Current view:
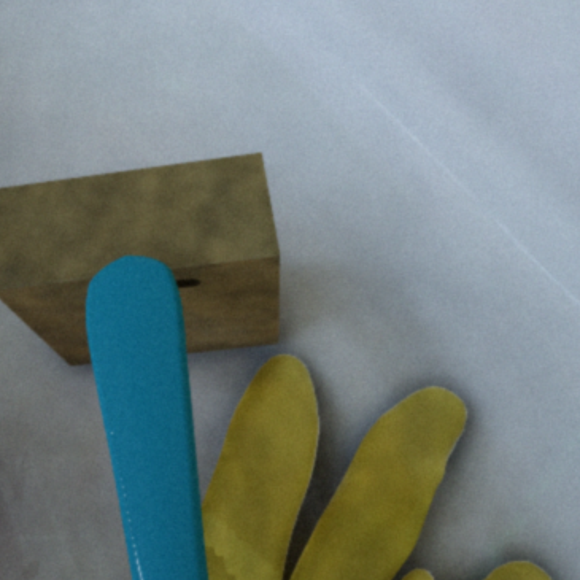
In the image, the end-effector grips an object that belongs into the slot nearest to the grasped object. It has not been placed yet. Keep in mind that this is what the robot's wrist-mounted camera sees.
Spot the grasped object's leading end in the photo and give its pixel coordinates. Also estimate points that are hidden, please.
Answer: [126, 260]
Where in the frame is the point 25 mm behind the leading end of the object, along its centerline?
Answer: [138, 347]
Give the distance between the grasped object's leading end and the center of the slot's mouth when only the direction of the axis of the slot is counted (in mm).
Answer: 1.7
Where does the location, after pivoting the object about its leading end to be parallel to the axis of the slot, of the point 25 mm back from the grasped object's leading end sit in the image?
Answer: [130, 358]
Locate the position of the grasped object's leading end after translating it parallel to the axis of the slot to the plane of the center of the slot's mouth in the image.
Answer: [126, 254]
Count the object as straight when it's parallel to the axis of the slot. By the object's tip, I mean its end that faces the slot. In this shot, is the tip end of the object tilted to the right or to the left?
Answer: It's tilted to the left.
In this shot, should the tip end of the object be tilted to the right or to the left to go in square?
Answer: It should be tilted to the right.
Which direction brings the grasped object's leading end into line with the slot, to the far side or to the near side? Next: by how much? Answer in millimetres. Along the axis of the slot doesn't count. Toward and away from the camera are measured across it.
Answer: 22.7 mm to the far side
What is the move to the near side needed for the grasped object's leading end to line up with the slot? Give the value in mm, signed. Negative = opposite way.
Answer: -22.7
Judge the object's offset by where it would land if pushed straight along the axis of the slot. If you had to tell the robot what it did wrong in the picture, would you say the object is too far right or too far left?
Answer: I'd say it's too far left.
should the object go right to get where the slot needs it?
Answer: yes
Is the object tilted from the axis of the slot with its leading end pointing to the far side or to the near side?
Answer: Far side
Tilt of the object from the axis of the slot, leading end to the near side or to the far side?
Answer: Far side
